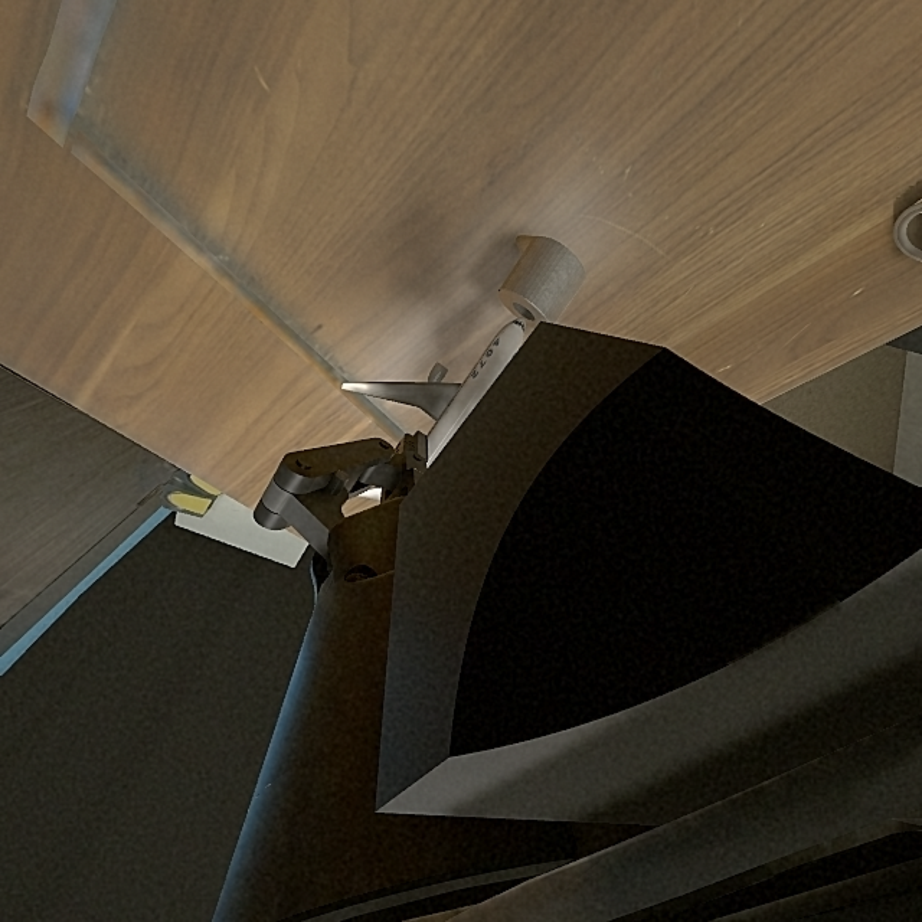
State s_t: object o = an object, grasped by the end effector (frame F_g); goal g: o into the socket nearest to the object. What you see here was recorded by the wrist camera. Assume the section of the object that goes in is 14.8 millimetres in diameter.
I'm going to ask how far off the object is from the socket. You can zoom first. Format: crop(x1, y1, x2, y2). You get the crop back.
crop(430, 260, 580, 410)
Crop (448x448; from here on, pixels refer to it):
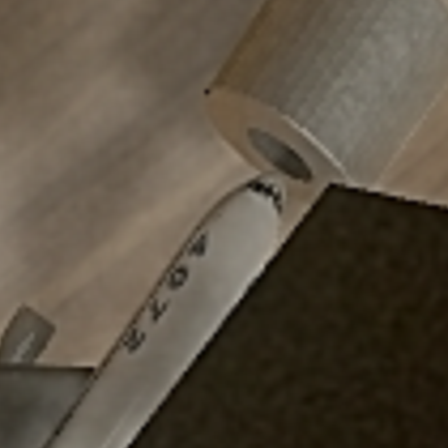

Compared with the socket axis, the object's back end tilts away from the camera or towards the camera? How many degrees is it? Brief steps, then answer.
If it were straight, the object would be seen about 75° from end-on
It's seen about 73° from end-on
Its back end leans 75 - 73 = 2° towards the camera, so its leading end points away from the camera
Answer: 2 degrees towards

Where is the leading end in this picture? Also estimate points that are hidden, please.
(278, 174)

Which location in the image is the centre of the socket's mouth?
(279, 155)

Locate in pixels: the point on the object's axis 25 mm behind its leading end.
(204, 282)

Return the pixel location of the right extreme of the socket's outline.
(312, 180)

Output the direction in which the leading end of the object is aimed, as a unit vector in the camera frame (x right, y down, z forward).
[0.57, -0.80, -0.16]

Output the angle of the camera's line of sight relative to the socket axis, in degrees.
74

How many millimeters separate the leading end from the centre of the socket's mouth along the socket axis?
2.7 mm

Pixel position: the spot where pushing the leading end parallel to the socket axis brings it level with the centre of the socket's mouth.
(287, 162)

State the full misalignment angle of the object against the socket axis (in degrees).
2
